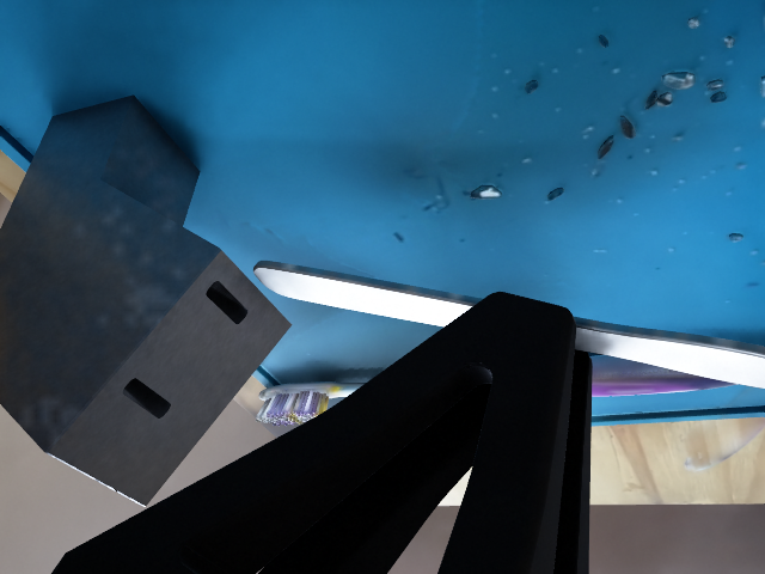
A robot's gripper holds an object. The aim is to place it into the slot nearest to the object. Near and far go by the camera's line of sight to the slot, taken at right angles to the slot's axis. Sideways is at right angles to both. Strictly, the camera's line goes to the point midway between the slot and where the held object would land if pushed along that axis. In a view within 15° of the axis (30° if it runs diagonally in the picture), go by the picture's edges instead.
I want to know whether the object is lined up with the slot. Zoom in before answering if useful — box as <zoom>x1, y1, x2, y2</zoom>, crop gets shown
<zoom>150, 170, 410, 430</zoom>
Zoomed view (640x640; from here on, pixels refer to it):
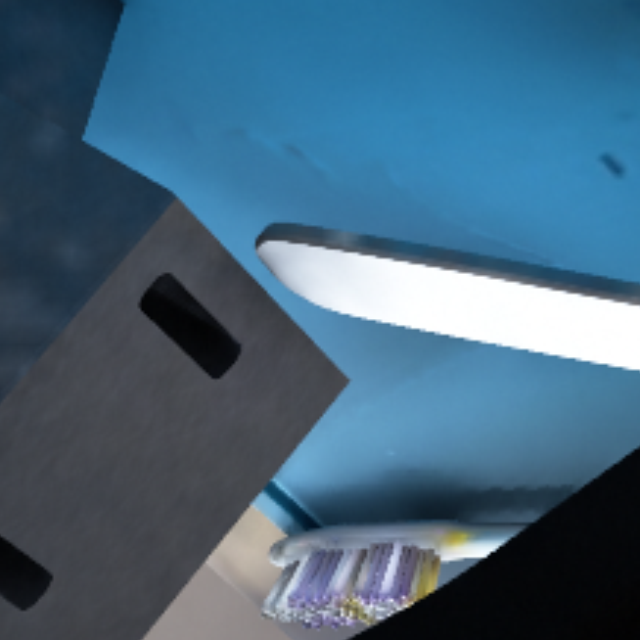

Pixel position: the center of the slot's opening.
(192, 327)

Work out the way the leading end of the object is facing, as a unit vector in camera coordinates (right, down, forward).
[-0.79, -0.14, 0.59]

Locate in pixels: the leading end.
(268, 259)

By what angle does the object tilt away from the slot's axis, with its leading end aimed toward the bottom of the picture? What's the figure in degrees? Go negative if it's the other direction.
+13.9

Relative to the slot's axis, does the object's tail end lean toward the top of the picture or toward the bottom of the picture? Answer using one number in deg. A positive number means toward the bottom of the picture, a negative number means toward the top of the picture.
-13.9

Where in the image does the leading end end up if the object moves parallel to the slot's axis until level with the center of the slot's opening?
(243, 245)

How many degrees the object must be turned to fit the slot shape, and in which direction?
3.5° counterclockwise
